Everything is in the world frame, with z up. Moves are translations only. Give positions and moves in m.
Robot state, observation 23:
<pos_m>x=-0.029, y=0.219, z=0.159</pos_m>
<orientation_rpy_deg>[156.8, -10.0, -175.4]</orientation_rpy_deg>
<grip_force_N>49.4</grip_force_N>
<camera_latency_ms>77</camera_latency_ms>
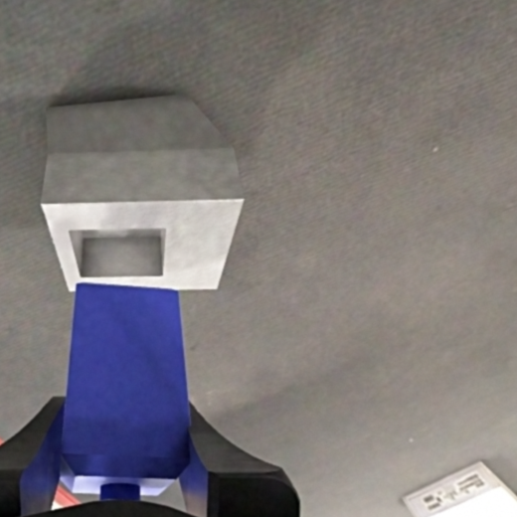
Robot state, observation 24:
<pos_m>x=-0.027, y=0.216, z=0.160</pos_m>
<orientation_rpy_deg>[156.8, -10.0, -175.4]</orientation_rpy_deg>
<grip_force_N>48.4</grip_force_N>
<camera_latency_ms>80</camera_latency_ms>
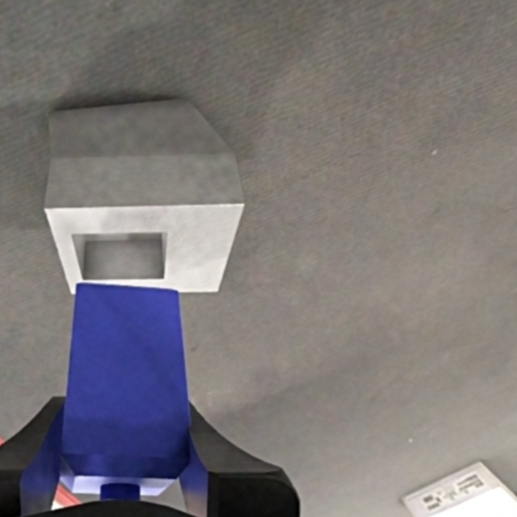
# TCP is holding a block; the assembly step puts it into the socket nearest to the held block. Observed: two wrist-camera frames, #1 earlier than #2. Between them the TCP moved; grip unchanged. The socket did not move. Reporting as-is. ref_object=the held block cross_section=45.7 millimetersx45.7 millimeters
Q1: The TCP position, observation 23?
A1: x=-0.029, y=0.219, z=0.159
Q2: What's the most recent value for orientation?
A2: [156.8, -10.0, -175.4]
